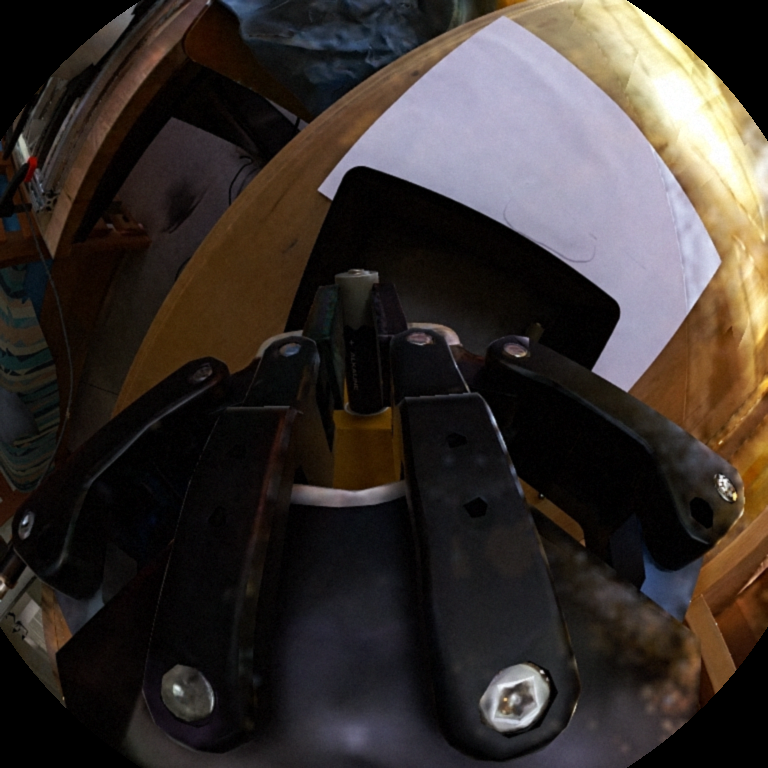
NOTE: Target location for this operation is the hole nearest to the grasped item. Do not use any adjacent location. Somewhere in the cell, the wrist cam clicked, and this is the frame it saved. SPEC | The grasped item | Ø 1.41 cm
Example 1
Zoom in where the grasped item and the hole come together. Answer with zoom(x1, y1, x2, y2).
zoom(250, 230, 480, 460)
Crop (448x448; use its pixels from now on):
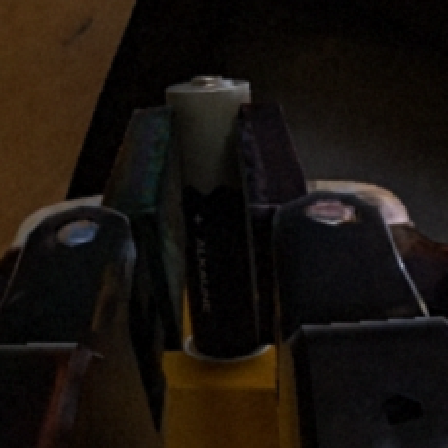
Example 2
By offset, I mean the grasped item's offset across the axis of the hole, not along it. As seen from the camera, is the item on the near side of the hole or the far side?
near
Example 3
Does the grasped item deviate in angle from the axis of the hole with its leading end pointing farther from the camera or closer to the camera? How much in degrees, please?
5° farther
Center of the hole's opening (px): [228, 341]
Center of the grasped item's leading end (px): [228, 340]
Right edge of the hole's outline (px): [268, 338]
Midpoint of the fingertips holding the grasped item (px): [213, 158]
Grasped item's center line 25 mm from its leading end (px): [217, 219]
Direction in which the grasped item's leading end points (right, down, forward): [0.05, 0.89, 0.45]
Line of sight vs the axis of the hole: 65°
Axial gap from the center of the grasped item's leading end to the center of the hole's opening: 2.6 mm
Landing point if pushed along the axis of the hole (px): [229, 352]
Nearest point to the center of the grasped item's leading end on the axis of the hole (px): [227, 330]
